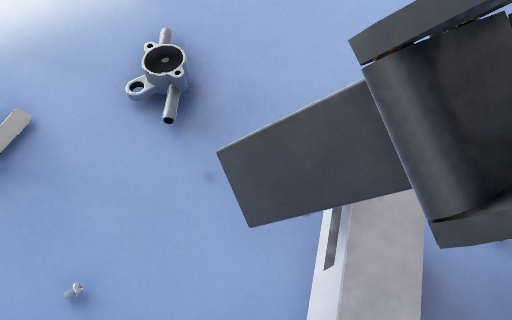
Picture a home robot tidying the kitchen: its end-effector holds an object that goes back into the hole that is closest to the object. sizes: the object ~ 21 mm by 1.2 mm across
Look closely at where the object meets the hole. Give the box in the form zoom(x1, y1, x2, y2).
zoom(240, 150, 410, 320)
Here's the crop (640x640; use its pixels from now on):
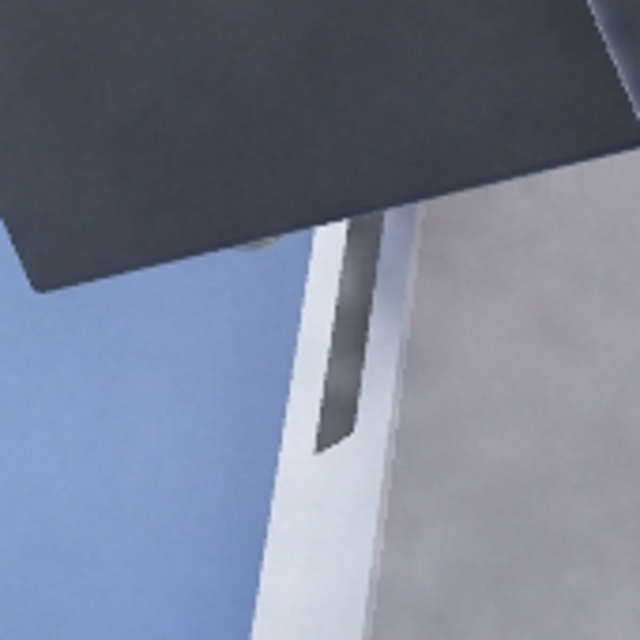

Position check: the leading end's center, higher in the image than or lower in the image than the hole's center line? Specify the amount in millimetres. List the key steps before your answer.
Leading end at (280, 237), hole at (355, 294)
Gap along the axis ≈ 8.1 mm
Pushed straight in, it lands at (370, 275)
Its miss has a component of 23.3 px toward the top of the picture
Scale that way ≈ 12.96 px/mm
Offset = 23.3 / 12.96 = 1.8 mm
=> 1.8 mm higher

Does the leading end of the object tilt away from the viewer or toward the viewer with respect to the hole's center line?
Toward

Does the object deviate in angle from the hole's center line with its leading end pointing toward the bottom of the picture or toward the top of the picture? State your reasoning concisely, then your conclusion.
Leading end at (280, 237)
10 mm back along its center line: (183, 150)
If it were straight, that would be at (165, 188)
The difference has a component of 42.6 px toward the top of the picture
At about 13.27 px/mm, that's 42.6 / 13.27 = 3.2 mm
Its rear end leans asin(3.2 / 10) = 19° that way, so its leading end points toward the bottom of the picture
=> Down

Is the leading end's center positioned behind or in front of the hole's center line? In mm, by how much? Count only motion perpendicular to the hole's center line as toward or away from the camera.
1.4 mm in front

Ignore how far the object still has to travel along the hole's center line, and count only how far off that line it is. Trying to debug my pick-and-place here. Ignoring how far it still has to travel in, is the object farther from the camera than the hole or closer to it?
Closer
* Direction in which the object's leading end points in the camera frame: [0.74, 0.67, 0.09]
